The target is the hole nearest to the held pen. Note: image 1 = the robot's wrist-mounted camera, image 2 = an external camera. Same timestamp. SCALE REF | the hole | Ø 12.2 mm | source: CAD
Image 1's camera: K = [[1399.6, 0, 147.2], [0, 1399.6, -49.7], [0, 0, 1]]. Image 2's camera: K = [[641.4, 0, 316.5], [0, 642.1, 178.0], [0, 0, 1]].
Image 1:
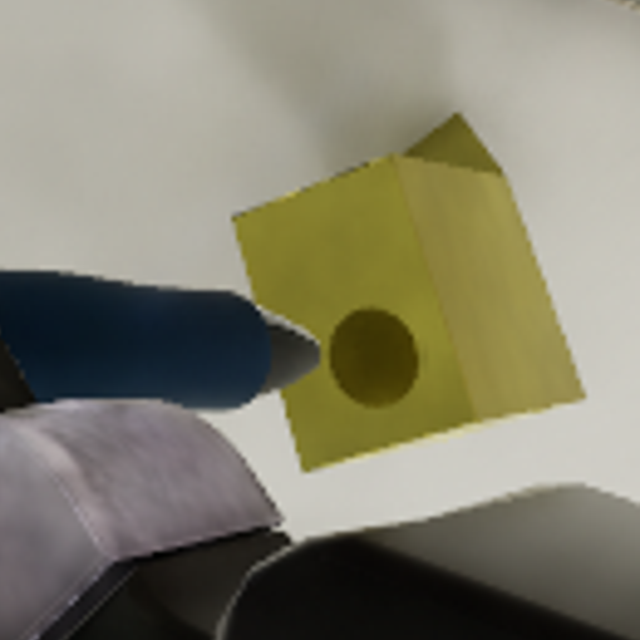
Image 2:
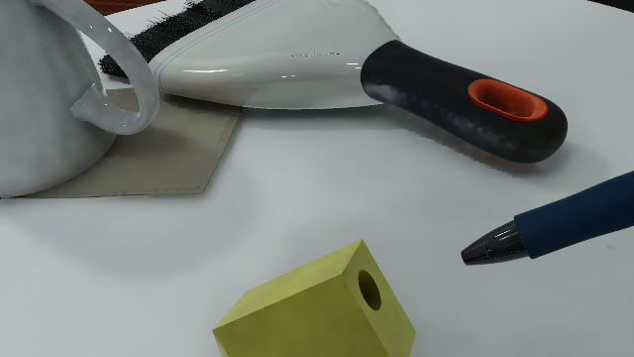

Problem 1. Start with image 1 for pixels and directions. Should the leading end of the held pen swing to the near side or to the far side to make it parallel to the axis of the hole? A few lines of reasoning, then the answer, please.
Leading end at (306, 353)
30 mm back along its center line: (133, 346)
If it were straight, that would be at (154, 365)
The difference has a component of 20.6 px to the far side
At about 9.32 px/mm, that's 20.6 / 9.32 = 2.2 mm
Its back end leans asin(2.2 / 30) = 4° that way, so its leading end points to the near side
Answer: Far side
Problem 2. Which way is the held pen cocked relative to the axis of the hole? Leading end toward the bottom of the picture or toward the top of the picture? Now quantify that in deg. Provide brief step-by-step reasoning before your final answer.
Leading end at (306, 353)
30 mm back along its center line: (133, 346)
If it were straight, that would be at (154, 365)
The difference has a component of 20.7 px toward the top of the picture
At about 11.58 px/mm, that's 20.7 / 11.58 = 1.8 mm
Its back end leans asin(1.8 / 30) = 3° that way, so its leading end points toward the bottom of the picture
Answer: 3° down
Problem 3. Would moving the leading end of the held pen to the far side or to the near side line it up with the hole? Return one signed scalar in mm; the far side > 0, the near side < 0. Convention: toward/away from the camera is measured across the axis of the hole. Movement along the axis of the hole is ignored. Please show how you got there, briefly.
Image 1: leading end at (306, 353), hole at (372, 357)
Image 2: leading end at (463, 258), hole at (369, 290)
Let g be the gap along the axis, d the offset away from image 1's camera, and s the offset downward in image 1
s ≈ -1.0 mm
In image 1 it looks 6.9 mm out along the axis: 0.41 g + 0.91 d + 0.01 s = 6.9
In image 2 it looks 25.1 mm out along the axis: 0.92 g + 0.39 d - 0.05 s = 25.1
Solving: g = 29.7 mm, d = -5.8 mm
Answer: 5.8
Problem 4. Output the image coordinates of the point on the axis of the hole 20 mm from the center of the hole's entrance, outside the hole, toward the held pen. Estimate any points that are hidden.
(300, 363)
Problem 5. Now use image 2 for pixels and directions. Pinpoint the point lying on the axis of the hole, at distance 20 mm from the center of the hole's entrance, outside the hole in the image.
(432, 263)
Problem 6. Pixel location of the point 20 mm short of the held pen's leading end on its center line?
(540, 231)
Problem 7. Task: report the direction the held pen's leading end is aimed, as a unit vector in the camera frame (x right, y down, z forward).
[-0.87, 0.37, 0.33]
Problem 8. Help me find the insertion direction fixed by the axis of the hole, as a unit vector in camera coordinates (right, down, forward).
[-0.82, 0.42, 0.40]
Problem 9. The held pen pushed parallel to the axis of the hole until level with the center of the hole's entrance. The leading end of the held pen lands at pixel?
(364, 299)
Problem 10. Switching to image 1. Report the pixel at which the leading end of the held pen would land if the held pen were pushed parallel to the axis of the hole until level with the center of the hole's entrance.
(415, 345)
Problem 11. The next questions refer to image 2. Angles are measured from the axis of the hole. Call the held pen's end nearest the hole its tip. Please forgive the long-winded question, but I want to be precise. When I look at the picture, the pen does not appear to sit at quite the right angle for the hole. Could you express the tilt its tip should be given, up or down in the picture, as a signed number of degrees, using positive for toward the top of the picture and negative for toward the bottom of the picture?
-3°
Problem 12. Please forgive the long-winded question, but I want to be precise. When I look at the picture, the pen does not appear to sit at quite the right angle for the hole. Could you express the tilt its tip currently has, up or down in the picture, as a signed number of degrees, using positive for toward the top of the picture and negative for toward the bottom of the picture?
+3°
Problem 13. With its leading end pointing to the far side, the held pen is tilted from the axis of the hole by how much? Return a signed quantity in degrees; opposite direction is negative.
-5
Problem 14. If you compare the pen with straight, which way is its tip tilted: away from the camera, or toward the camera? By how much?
Toward the camera, 5 degrees
